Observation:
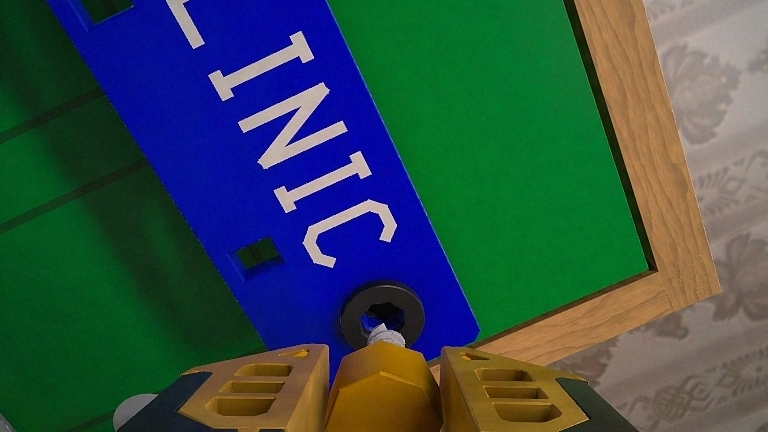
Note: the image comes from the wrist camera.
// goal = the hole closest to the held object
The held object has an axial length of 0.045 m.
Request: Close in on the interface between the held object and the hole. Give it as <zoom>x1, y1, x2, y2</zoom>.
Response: <zoom>290, 202, 520, 432</zoom>
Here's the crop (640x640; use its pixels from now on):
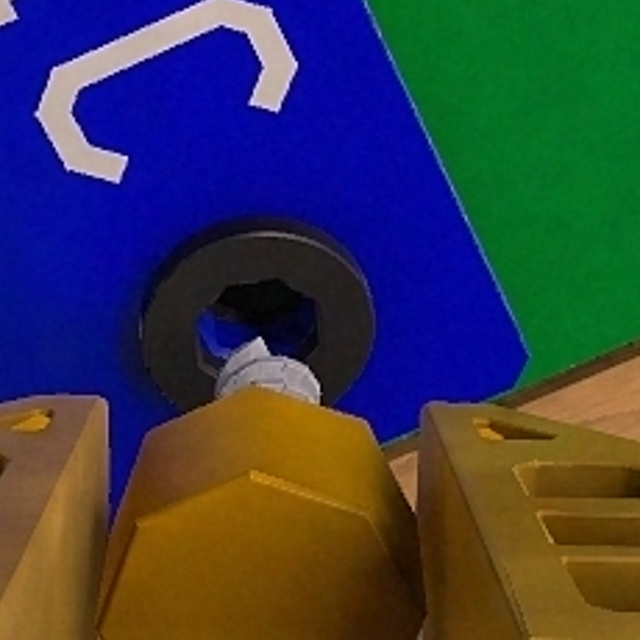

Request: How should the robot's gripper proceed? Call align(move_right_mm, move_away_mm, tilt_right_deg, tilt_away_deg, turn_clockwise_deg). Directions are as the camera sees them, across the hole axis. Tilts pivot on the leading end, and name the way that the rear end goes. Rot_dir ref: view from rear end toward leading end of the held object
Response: align(0.1, 0.9, 5, 11, 0)
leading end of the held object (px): (267, 383)
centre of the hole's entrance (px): (259, 335)
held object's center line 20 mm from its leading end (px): (264, 477)
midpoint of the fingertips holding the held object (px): (258, 453)
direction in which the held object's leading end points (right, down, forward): [0.02, -0.26, 0.96]
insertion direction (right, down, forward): [-0.10, -0.42, 0.90]
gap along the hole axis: 0.97 cm
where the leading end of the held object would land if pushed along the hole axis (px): (257, 328)
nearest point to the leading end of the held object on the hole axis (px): (269, 390)
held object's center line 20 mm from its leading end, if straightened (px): (291, 510)
